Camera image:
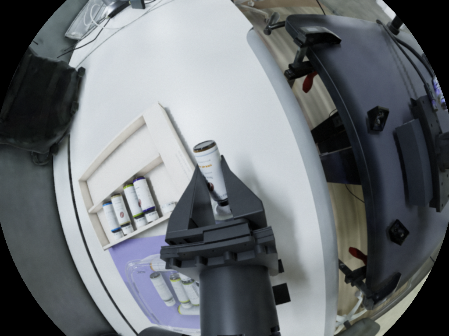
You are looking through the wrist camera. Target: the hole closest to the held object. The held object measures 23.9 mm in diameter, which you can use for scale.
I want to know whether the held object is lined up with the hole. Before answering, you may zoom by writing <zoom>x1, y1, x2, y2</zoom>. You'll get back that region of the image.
<zoom>180, 140, 290, 250</zoom>
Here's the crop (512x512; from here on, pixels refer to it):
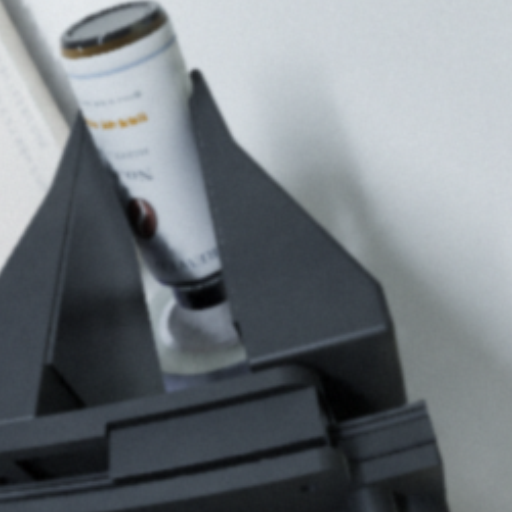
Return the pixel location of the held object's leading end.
(207, 286)
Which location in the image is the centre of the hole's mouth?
(219, 305)
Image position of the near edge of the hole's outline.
(236, 336)
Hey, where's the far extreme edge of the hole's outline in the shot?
(205, 278)
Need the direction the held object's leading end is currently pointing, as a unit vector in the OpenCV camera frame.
[0.29, 0.86, 0.41]
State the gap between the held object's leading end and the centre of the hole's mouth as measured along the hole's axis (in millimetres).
10 mm
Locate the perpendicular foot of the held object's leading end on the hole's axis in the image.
(204, 276)
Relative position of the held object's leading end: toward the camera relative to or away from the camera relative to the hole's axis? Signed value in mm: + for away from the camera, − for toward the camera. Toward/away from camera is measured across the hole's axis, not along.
-5
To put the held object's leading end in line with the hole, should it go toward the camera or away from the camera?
away
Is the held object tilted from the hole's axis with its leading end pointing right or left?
left
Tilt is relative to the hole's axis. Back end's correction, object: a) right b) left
b
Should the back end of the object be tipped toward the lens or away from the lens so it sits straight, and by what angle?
Away from the lens, 3°
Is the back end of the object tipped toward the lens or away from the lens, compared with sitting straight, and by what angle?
Toward the lens, 3°
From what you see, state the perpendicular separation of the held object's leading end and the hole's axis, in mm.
5 mm
